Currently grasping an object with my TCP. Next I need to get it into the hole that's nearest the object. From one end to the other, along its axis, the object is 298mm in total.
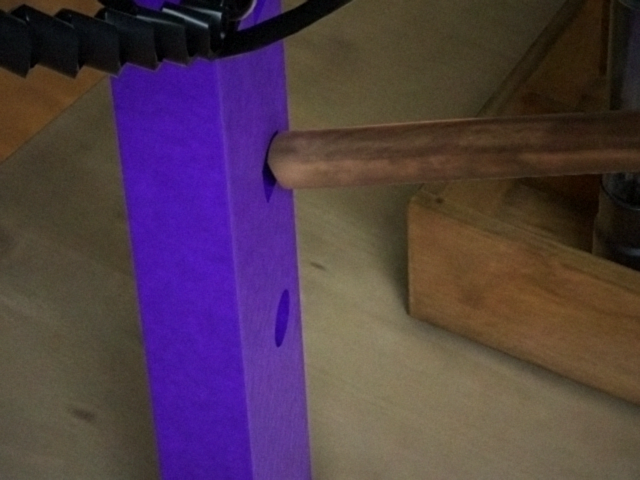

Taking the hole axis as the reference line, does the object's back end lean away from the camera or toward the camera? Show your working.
If it were straight, the object would be seen about 78° from end-on
It's seen about 62° from end-on
Its back end leans 78 - 62 = 16° toward the camera, so its leading end points away from the camera
=> toward
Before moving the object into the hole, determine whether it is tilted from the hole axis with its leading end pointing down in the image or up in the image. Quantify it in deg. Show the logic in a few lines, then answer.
Leading end at [279, 160]
50 mm back along its center line: [451, 153]
If it were straight, that would be at [464, 185]
The difference has a component of 29.9 px up in the image
At about 3.87 px/mm, that's 29.9 / 3.87 = 7.7 mm
Its back end leans asin(7.7 / 50) = 9° that way, so its leading end points down in the image
=> down, 9 degrees
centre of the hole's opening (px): [271, 166]
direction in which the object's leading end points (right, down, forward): [-0.89, 0.02, 0.45]
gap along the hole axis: 2.0 mm
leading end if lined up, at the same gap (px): [278, 167]
